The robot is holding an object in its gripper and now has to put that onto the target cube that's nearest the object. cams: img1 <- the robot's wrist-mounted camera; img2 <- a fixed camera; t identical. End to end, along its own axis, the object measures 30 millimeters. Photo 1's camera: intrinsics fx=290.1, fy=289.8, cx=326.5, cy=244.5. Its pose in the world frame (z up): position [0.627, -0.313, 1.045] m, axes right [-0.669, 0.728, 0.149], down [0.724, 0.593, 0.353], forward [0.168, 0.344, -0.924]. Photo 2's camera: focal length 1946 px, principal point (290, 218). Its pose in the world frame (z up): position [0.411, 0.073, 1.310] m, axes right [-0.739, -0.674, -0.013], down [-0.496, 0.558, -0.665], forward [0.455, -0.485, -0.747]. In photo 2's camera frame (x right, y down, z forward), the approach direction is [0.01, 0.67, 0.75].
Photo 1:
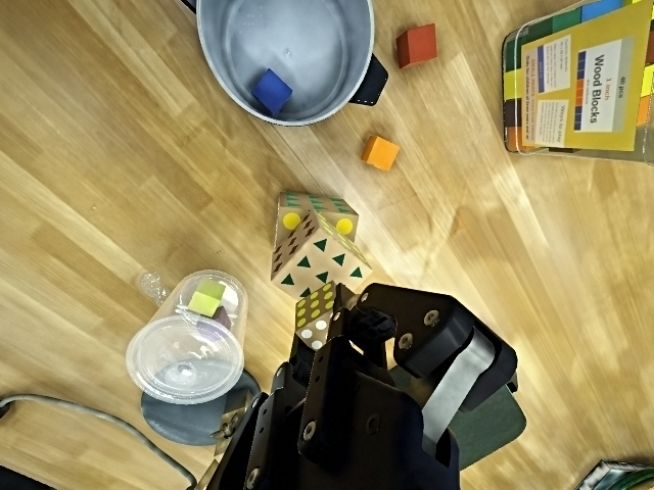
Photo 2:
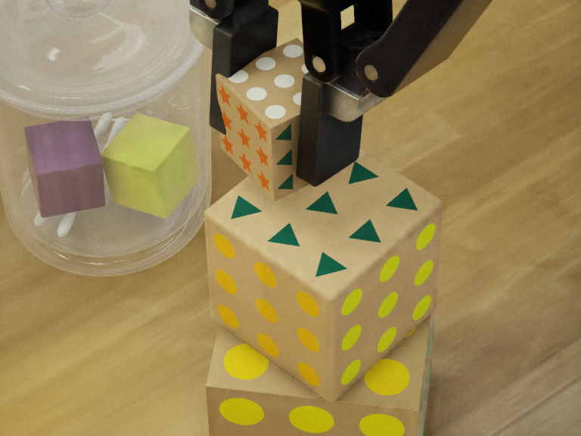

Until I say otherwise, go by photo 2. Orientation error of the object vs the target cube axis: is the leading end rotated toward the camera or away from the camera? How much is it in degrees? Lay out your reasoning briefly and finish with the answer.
If it were straight, the object would be seen about 44° from end-on
It's seen about 47° from end-on
Its rear end leans 47 - 44 = 3° away from the camera, so its leading end points toward the camera
=> toward, 3 degrees
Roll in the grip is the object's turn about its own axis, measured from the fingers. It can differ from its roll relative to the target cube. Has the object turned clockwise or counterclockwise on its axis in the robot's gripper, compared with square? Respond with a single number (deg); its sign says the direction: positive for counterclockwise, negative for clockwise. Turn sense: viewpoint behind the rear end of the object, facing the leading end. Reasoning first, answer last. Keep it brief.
Across its leading end, its midline runs from (246, 175) to (326, 136)
Square in the fingers, that would run from (254, 181) to (318, 130)
So it's rolled about 14° clockwise
=> -14
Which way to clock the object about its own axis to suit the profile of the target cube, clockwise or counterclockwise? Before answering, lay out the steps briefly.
Across its leading end, its midline runs from (246, 175) to (326, 136)
Matched to the target cube, that would run from (253, 181) to (319, 131)
So it's rolled about 13° clockwise
=> counterclockwise
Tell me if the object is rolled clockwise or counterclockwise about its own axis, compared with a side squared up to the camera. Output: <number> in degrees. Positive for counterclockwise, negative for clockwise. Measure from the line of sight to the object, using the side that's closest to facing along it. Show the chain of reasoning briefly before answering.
Across its leading end, its midline runs from (246, 175) to (326, 136)
Square to the camera, that would run from (238, 157) to (335, 153)
So it's rolled about 33° counterclockwise
=> +33
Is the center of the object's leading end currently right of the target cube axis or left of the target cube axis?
left
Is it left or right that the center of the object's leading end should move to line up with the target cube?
right
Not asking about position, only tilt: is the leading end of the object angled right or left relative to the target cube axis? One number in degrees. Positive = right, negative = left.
+1
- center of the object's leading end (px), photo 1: (326, 306)
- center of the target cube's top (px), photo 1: (323, 276)
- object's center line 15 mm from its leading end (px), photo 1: (328, 320)
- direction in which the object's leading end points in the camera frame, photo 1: [-0.08, -0.37, 0.93]
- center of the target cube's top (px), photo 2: (323, 204)
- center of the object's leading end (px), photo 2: (286, 155)
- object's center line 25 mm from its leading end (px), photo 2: (284, 93)
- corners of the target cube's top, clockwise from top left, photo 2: (202, 210), (317, 118), (445, 199), (331, 299)
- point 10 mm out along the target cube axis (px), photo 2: (323, 183)
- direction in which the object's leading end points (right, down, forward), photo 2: [0.03, 0.71, 0.70]
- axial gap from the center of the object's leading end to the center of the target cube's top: 21.7 mm
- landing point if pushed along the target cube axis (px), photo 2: (287, 203)
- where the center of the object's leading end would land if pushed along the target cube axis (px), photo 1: (322, 290)
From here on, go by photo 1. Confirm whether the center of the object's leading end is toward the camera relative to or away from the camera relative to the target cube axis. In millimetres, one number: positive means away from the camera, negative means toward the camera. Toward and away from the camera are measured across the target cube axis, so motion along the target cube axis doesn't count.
+10.7
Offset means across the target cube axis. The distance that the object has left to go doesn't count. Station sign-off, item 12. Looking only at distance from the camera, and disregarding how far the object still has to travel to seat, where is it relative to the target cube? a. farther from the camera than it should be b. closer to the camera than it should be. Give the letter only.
a
